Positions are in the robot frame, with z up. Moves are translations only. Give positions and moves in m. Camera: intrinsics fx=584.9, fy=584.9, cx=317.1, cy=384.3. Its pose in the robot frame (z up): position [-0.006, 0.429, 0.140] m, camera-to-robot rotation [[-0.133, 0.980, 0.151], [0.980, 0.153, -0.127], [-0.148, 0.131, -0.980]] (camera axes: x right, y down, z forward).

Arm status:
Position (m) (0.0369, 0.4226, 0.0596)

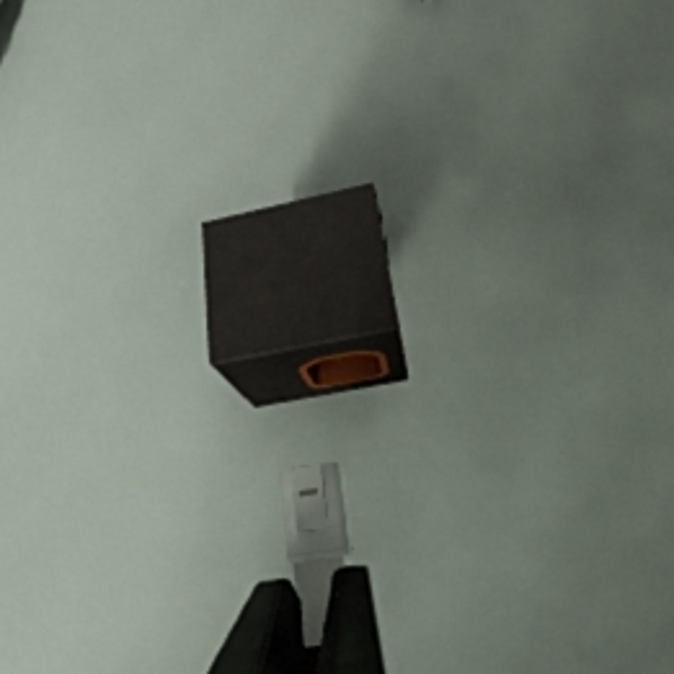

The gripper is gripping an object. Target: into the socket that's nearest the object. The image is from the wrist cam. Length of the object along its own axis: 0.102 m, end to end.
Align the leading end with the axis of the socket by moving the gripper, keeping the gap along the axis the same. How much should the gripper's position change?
(-0.0047, 0.0071, 0.0040)
